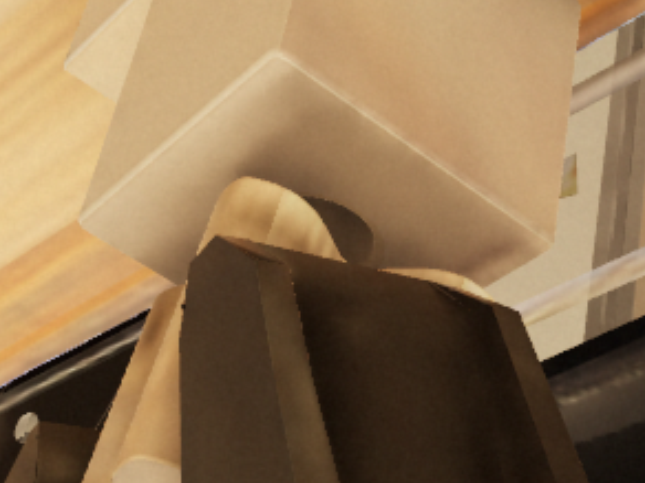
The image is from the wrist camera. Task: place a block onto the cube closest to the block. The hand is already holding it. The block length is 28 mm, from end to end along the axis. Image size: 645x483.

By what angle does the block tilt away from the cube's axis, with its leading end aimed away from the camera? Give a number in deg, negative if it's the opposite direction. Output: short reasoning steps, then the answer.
Leading end at (316, 309)
10 mm back along its center line: (287, 401)
If it were straight, that would be at (294, 405)
The difference has a component of 2.9 px nearer to the camera
At about 6.71 px/mm, that's 2.9 / 6.71 = 0.4 mm
Its rear end leans asin(0.4 / 10) = 2° that way, so its leading end points further from the camera
Answer: 2

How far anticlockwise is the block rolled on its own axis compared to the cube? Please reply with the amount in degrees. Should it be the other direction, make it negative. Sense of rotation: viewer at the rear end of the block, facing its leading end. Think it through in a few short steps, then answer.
Across its leading end, its midline runs from (186, 246) to (442, 370)
Matched to the cube, that would run from (203, 228) to (423, 385)
So it's rolled about 14° anticlockwise
Answer: 14

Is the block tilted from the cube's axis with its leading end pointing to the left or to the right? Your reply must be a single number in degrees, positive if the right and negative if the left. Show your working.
Leading end at (316, 309)
10 mm back along its center line: (287, 401)
If it were straight, that would be at (294, 405)
The difference has a component of 7.6 px to the left
At about 12.34 px/mm, that's 7.6 / 12.34 = 0.6 mm
Its rear end leans asin(0.6 / 10) = 3° that way, so its leading end points to the right
Answer: 3

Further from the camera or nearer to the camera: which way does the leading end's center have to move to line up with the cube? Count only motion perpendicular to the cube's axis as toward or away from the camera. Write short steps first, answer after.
Leading end at (316, 309), cube at (306, 237)
Gap along the axis ≈ 3.8 mm
Pushed straight on, it lands at (324, 275)
Its miss has a component of 31.9 px further from the camera
Scale that way ≈ 7.3 px/mm
Offset = 31.9 / 7.3 = 4.4 mm
Answer: Nearer

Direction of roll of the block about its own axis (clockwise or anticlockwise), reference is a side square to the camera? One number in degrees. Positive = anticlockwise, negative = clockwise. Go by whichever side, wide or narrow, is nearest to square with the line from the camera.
-13

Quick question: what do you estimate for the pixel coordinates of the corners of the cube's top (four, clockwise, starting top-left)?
(68, 226), (274, 50), (562, 250), (330, 384)

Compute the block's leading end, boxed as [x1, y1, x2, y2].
[141, 162, 511, 433]

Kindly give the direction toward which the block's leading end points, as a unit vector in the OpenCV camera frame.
[0.25, -0.76, 0.60]

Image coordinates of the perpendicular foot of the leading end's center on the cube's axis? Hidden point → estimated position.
(297, 272)
